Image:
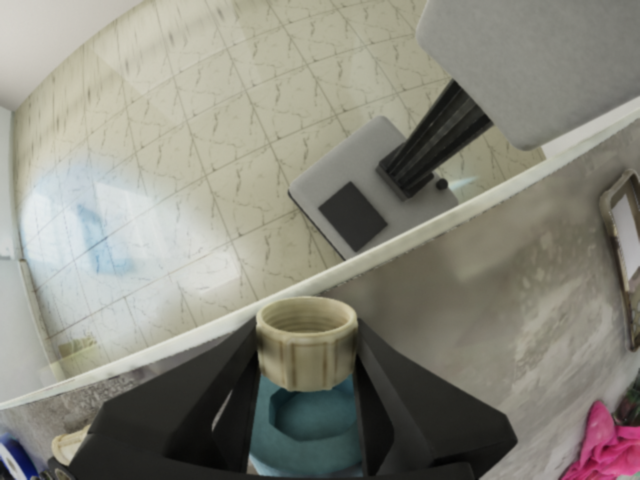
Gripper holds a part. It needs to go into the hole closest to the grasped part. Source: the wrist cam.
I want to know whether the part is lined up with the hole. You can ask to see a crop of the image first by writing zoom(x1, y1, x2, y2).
zoom(200, 260, 420, 480)
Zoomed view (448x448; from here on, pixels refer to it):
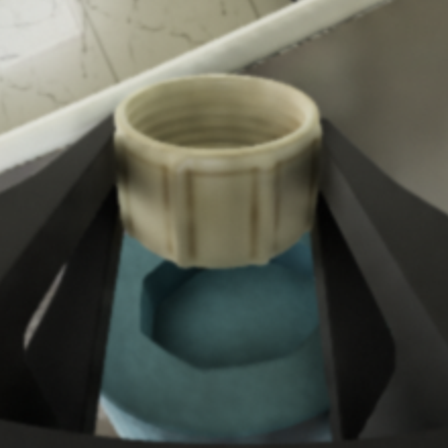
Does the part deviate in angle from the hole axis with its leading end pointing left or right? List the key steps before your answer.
Leading end at (218, 218)
20 mm back along its center line: (217, 131)
If it were straight, that would be at (201, 137)
The difference has a component of 16.8 px right
At about 5.35 px/mm, that's 16.8 / 5.35 = 3.1 mm
Its rear end leans asin(3.1 / 20) = 9° that way, so its leading end points left
Answer: Left
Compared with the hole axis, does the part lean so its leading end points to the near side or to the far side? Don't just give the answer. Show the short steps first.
Leading end at (218, 218)
20 mm back along its center line: (217, 131)
If it were straight, that would be at (201, 137)
The difference has a component of 4.2 px to the far side
At about 2.7 px/mm, that's 4.2 / 2.7 = 1.6 mm
Its rear end leans asin(1.6 / 20) = 5° that way, so its leading end points to the near side
Answer: Near side
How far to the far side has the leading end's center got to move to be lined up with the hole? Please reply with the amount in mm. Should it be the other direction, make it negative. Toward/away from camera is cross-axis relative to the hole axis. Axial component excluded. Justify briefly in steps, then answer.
Leading end at (218, 218), hole at (233, 292)
Gap along the axis ≈ 18.7 mm
Pushed straight in, it lands at (232, 281)
Its miss has a component of 11.6 px to the far side
Scale that way ≈ 3.16 px/mm
Offset = 11.6 / 3.16 = 3.7 mm
Answer: -3.7
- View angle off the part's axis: 56°
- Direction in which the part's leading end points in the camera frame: [0.00, 0.99, 0.15]
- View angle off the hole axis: 44°
